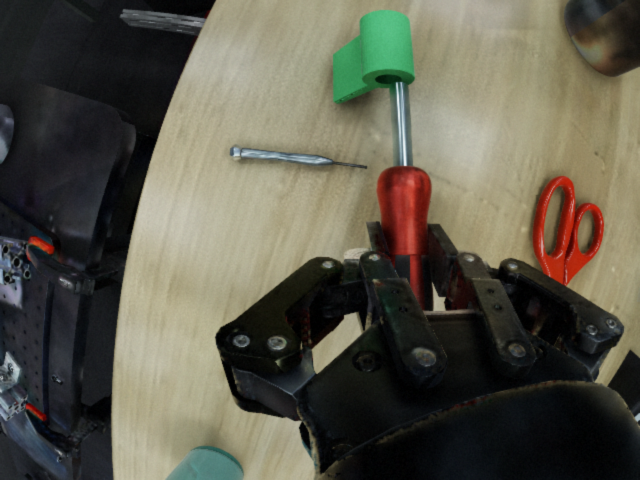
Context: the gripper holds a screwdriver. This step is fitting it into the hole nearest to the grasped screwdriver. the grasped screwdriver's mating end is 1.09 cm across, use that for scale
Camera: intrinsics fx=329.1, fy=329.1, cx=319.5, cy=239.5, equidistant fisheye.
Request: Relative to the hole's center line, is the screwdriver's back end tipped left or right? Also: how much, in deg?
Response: 1° right
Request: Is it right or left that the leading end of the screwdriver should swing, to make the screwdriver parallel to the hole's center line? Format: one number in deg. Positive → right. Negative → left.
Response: 1
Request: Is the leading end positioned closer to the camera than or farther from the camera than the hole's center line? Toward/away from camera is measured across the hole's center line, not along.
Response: Farther
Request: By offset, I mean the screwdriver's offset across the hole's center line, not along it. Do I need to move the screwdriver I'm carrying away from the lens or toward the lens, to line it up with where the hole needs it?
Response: I need to move it toward the lens.
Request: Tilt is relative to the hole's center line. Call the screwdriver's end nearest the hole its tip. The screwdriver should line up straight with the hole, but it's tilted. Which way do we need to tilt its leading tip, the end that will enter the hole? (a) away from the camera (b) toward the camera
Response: b
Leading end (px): (398, 85)
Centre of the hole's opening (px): (388, 79)
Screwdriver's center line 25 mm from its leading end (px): (401, 126)
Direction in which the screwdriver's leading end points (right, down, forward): [0.00, -1.00, 0.02]
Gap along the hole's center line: 1.6 mm
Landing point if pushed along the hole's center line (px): (398, 83)
